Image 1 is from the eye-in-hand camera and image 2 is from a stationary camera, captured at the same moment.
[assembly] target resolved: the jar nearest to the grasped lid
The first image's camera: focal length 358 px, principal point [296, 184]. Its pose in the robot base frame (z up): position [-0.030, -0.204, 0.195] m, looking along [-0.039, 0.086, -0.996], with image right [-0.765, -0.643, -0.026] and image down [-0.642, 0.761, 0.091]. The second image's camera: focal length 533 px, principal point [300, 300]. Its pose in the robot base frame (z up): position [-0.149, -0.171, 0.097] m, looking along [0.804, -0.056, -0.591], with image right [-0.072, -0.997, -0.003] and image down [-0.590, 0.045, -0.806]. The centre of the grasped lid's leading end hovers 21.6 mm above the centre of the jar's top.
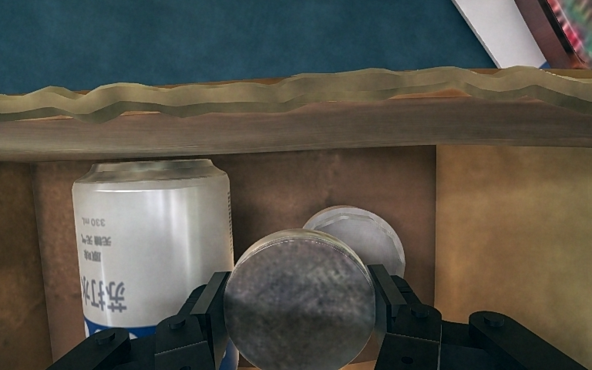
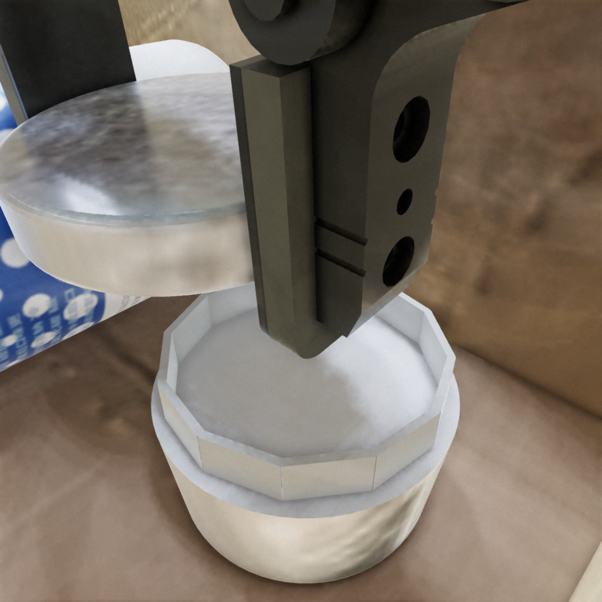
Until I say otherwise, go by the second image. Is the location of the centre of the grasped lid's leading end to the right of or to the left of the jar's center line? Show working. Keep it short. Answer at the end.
Leading end at [196, 194], jar at [305, 343]
Gap along the axis ≈ 21.6 mm
Pushed straight on, it lands at [209, 298]
Its miss has a component of 92.1 px to the left
Scale that way ≈ 5.53 px/mm
Offset = 92.1 / 5.53 = 16.7 mm
So: left

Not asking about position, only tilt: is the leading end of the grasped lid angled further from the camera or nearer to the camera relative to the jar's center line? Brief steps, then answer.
If it were straight, the grasped lid would be seen about 66° from end-on
It's seen about 63° from end-on
Its back end leans 66 - 63 = 3° nearer to the camera, so its leading end points further from the camera
So: further

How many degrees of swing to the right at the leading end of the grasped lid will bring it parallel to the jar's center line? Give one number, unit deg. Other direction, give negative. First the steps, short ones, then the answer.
Leading end at [196, 194]
10 mm back along its center line: [186, 136]
If it were straight, that would be at [188, 135]
The difference has a component of 2.7 px to the left
At about 6.49 px/mm, that's 2.7 / 6.49 = 0.4 mm
Its back end leans asin(0.4 / 10) = 2° that way, so its leading end points to the right
So: -2

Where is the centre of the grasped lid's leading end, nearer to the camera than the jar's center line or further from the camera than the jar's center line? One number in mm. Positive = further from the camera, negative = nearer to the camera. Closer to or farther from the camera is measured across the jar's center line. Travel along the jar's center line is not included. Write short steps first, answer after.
The second image: leading end at [196, 194], jar at [305, 343]
The first image: leading end at [299, 296], jar at [349, 269]
Let g be the gap along the axis, d the offset away from the second image's camera, and s the offset to the right in the second image
s ≈ -16.6 mm
In the second image it looks 25.0 mm out along the axis: 0.76 g + 0.65 d + 0.08 s = 25.0
In the first image it looks 3.1 mm out along the axis: 0.34 g - 0.8 d - 0.49 s = 3.1
Solving: g = 21.5 mm, d = 15.4 mm
So: +15.4
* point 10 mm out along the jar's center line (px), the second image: [305, 296]
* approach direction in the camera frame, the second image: [0.00, 0.81, 0.59]
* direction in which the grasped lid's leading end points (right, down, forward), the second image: [0.04, 0.77, 0.64]
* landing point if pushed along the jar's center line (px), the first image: [300, 277]
